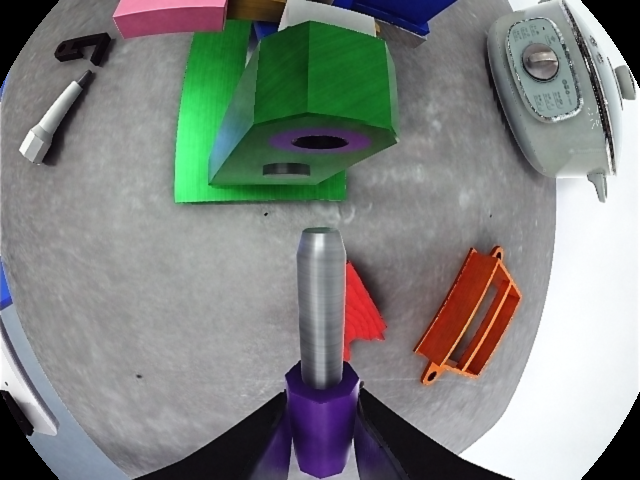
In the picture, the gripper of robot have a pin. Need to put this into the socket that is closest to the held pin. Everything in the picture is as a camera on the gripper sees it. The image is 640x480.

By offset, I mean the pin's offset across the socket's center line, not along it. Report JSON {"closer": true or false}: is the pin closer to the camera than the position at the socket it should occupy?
{"closer": true}
